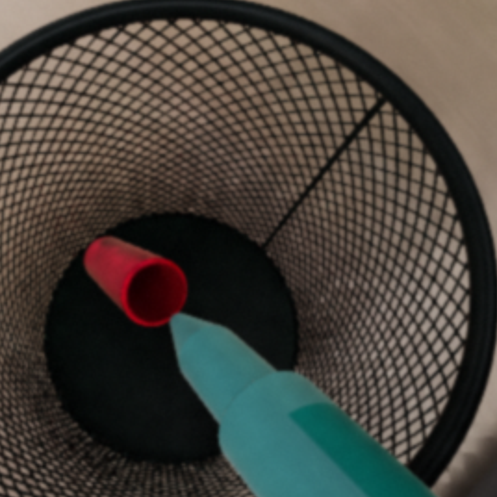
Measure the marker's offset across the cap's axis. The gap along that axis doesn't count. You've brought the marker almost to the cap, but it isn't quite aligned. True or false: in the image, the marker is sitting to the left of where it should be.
True

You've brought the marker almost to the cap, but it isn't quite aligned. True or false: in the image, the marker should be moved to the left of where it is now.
False

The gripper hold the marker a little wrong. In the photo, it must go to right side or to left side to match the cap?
Right side

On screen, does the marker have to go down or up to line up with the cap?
Down

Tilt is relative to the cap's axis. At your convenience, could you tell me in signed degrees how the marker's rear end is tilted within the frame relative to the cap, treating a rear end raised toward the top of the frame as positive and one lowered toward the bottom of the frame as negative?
-6.4°

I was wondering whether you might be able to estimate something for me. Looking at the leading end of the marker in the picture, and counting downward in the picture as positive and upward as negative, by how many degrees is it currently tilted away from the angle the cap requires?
-6.4°

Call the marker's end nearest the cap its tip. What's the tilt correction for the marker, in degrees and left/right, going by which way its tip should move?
2.0° left

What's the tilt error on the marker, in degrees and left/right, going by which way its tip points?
2.0° right
